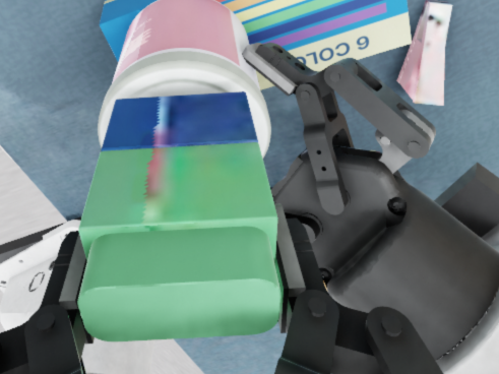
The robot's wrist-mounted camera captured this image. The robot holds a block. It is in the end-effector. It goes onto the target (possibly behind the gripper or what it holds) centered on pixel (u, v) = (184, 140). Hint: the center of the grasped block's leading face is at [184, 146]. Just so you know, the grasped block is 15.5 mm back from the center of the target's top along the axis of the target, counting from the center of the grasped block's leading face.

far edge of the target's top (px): [182, 199]
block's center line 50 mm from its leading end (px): [184, 225]
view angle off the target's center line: 41 degrees
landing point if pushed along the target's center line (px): [185, 127]
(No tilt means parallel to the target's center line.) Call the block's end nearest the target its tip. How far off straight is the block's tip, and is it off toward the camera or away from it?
3°, away from the camera
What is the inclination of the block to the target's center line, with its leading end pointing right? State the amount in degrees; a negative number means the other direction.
-1
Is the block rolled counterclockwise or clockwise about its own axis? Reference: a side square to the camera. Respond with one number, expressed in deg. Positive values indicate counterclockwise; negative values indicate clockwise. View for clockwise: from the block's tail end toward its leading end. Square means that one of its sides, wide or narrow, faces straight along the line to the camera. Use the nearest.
4
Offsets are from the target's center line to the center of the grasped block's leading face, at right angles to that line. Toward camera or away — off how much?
9.1 mm toward the camera.
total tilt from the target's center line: 4 degrees
